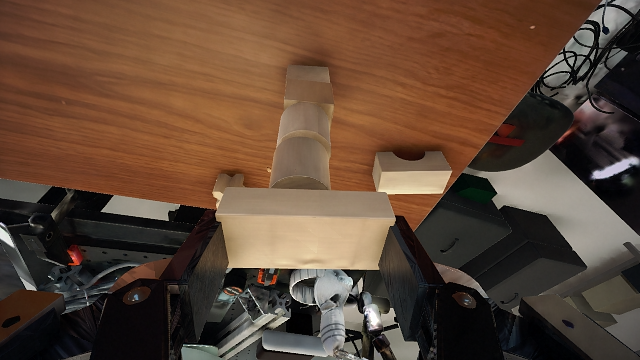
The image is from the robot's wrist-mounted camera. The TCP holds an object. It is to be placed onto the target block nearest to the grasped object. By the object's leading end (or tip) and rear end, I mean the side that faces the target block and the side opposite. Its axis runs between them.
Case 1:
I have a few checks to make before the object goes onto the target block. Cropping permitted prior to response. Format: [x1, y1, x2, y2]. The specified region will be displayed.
[140, 50, 420, 330]
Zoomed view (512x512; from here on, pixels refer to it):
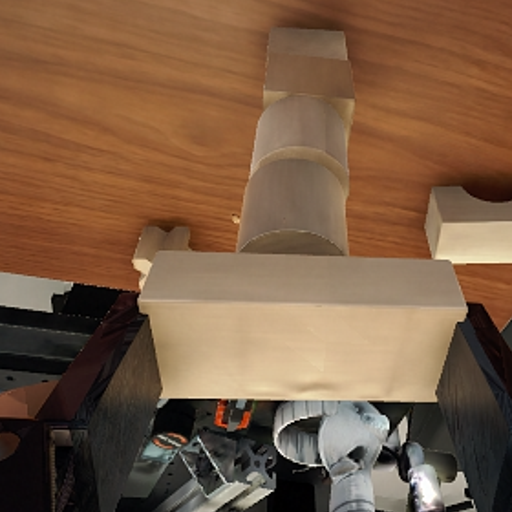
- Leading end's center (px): [304, 304]
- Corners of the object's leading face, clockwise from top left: [156, 248], [451, 258], [426, 350], [172, 345]
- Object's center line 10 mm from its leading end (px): [303, 338]
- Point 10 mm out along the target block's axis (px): [291, 305]
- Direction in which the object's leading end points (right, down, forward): [-0.03, -0.60, 0.80]
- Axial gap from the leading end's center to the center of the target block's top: 13.2 mm
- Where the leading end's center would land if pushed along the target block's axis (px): [304, 261]

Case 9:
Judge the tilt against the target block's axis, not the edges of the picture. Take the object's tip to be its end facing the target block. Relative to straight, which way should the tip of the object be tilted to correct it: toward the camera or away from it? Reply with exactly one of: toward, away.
toward

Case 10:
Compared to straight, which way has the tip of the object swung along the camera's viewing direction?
Away from the camera

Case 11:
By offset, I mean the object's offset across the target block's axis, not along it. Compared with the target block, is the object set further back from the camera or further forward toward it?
Further forward

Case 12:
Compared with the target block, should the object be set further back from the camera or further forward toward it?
Further back
